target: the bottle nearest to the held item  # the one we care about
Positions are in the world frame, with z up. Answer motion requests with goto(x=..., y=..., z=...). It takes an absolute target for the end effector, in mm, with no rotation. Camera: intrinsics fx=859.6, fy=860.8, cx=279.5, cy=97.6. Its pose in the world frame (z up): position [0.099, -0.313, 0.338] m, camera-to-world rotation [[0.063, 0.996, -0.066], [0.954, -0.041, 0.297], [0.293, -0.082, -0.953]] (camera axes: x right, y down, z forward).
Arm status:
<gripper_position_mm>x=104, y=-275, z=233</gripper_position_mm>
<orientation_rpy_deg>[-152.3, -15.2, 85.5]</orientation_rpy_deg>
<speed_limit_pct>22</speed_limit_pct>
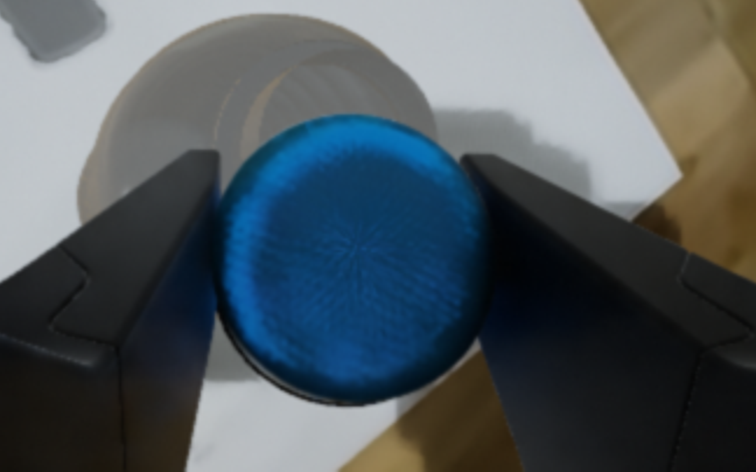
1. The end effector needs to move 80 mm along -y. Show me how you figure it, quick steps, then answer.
Now at x=104, y=-275, z=233
Move by x=0, y=-80, z=0
x: 104 + 0 = 104
y: -275 - 80 = -355
z: 233 + 0 = 233
=> goto(x=104, y=-355, z=233)
